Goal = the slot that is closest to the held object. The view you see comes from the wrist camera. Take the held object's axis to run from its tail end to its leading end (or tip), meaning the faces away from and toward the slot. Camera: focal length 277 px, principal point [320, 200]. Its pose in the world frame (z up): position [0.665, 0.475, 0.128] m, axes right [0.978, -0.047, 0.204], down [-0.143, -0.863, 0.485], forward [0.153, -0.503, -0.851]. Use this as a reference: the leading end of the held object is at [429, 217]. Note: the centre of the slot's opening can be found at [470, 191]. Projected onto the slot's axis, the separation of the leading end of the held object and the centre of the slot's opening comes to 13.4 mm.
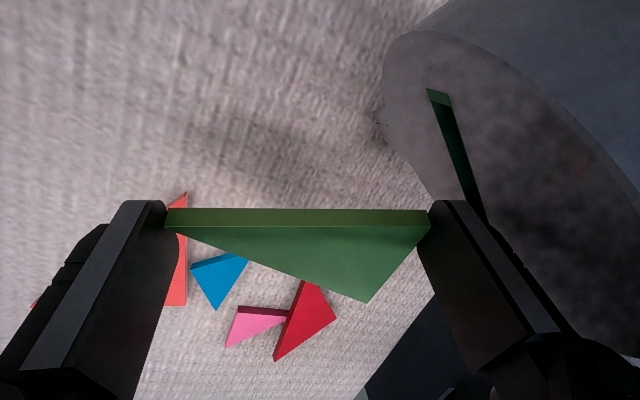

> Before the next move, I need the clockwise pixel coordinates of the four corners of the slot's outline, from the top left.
[430, 100], [451, 106], [500, 260], [482, 244]

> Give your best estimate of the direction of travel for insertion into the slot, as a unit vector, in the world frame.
[0.87, 0.49, 0.00]

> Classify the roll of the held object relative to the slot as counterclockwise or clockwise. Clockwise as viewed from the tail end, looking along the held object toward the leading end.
clockwise

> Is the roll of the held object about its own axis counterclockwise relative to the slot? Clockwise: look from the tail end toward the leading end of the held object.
no

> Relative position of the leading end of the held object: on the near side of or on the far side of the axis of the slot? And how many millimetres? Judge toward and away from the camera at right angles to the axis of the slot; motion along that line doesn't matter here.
0 mm

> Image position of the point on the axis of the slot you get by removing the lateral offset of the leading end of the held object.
[429, 217]

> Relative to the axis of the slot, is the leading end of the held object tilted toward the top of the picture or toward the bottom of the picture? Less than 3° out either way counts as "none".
down

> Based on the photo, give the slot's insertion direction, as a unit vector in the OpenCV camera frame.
[0.83, -0.55, -0.11]

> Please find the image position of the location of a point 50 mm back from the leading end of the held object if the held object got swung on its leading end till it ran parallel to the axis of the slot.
[288, 304]

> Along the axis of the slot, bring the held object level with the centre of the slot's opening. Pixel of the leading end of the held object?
[470, 192]

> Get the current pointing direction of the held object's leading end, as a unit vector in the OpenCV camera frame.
[0.79, -0.42, -0.45]

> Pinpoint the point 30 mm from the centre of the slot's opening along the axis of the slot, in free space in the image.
[380, 247]

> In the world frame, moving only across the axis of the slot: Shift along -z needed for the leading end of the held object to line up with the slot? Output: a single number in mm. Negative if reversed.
0

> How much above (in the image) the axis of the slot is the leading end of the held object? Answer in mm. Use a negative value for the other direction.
0

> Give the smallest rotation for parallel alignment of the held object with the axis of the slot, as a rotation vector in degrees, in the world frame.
[-10, 18, -6]

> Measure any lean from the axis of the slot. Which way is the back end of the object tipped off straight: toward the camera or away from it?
The back end is tipped away from the camera.

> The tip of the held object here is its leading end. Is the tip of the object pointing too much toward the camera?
Yes

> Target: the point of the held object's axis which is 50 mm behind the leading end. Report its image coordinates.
[299, 269]

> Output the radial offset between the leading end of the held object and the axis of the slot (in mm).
0 mm

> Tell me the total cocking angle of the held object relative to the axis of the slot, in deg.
21°
